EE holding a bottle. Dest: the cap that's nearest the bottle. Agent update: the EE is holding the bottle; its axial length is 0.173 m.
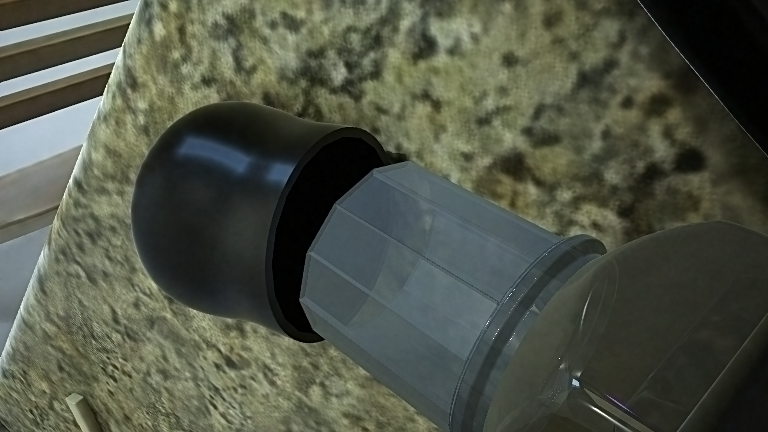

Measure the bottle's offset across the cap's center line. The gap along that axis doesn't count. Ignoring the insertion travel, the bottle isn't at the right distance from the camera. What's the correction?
Bring it closer to the camera.

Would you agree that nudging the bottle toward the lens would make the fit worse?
No

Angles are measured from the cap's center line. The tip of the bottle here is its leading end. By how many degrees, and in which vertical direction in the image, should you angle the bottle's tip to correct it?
14° down

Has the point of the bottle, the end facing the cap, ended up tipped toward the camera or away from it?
Away from it

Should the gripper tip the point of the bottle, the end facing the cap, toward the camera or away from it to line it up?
Toward the camera
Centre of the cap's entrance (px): (338, 236)
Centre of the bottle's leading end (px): (374, 251)
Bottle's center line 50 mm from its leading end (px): (584, 384)
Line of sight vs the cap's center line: 58 degrees
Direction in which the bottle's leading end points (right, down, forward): [-0.72, -0.42, 0.55]
